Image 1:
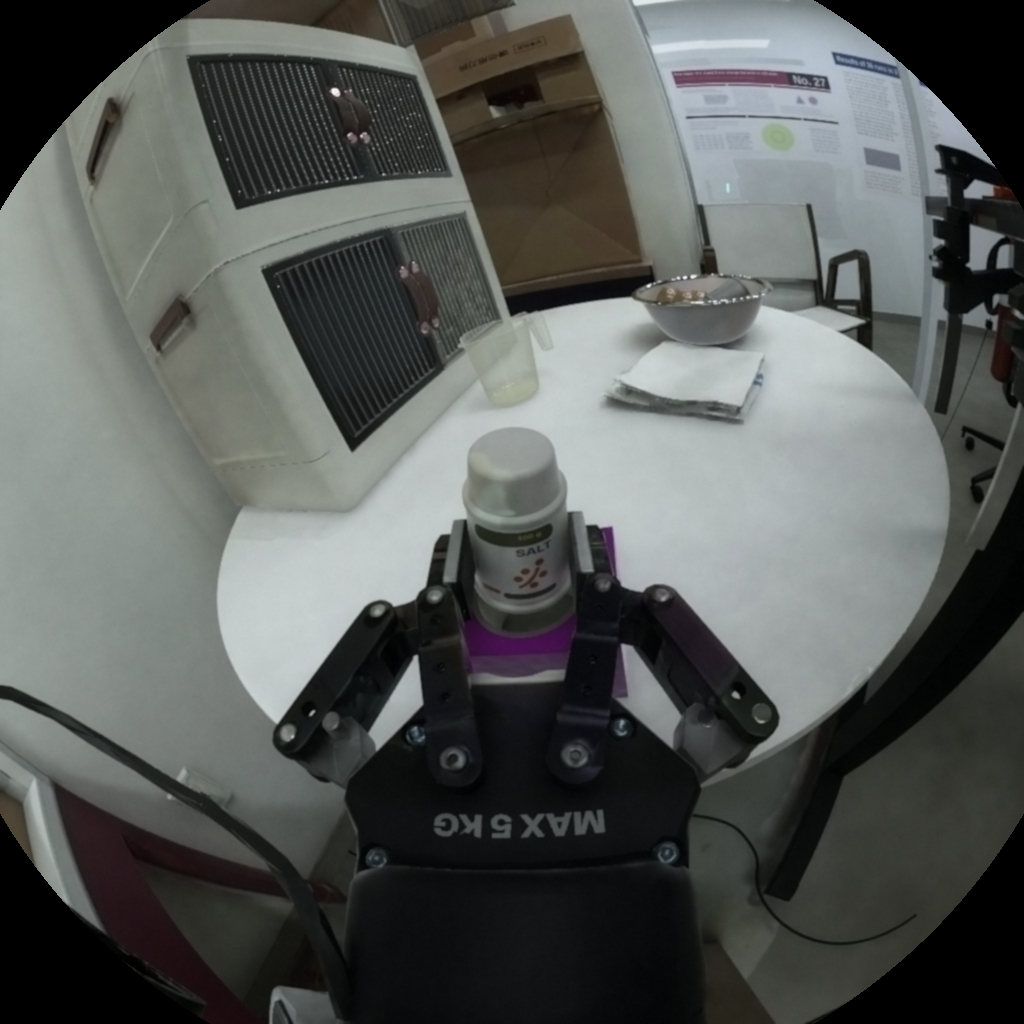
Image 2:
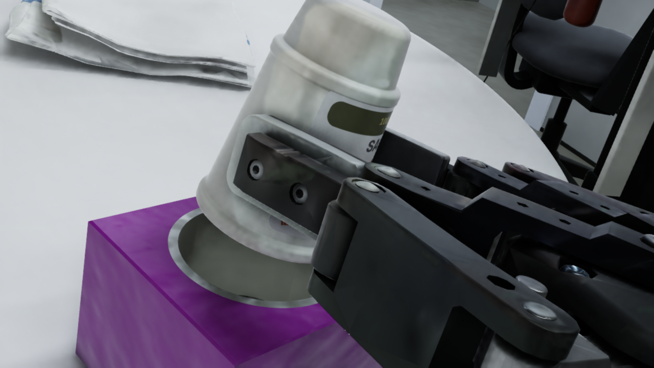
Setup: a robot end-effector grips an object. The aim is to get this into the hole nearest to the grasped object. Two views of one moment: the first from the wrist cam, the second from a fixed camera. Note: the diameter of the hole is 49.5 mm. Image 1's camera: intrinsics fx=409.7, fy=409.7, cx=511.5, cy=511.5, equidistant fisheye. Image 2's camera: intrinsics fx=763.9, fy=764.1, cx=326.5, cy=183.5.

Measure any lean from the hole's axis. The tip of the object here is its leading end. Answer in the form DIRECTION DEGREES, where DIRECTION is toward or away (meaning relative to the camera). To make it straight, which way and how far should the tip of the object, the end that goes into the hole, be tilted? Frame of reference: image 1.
toward 7

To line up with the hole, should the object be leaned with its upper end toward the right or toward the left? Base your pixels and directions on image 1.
Its upper end should be leaned toward the left.
